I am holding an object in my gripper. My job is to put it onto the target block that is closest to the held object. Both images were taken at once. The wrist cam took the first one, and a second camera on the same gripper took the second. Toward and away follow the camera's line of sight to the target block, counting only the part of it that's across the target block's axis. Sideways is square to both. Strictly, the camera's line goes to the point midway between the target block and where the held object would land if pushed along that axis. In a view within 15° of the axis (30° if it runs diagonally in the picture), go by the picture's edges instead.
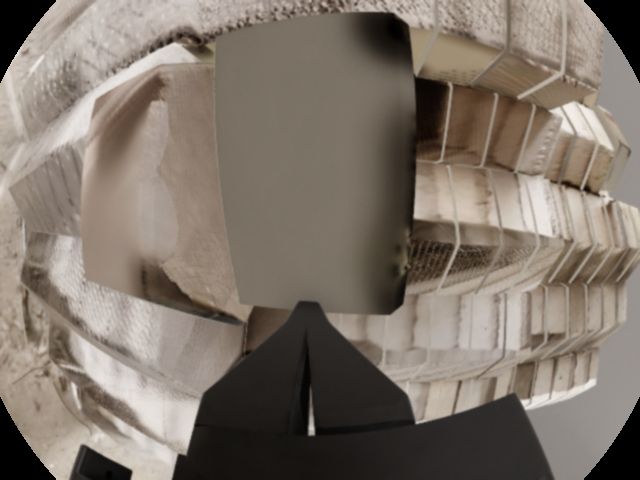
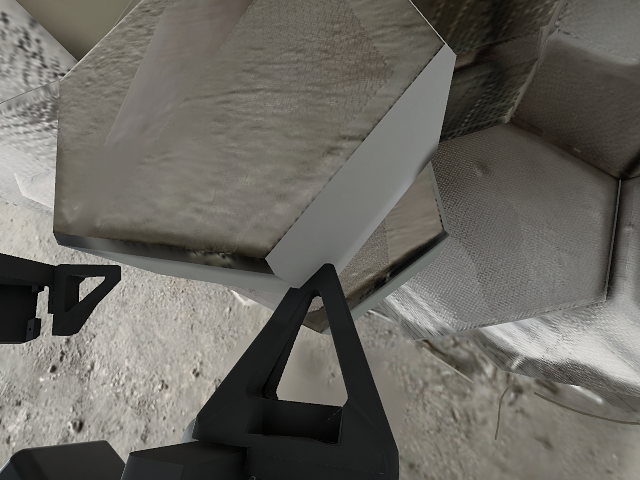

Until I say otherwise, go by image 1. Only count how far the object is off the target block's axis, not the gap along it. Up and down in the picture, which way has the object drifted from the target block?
Up

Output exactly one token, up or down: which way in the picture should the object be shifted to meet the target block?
down

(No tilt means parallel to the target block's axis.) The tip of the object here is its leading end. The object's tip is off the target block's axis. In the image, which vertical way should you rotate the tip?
Up

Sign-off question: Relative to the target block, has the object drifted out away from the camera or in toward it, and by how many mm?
Out away from the camera, 5.7 mm
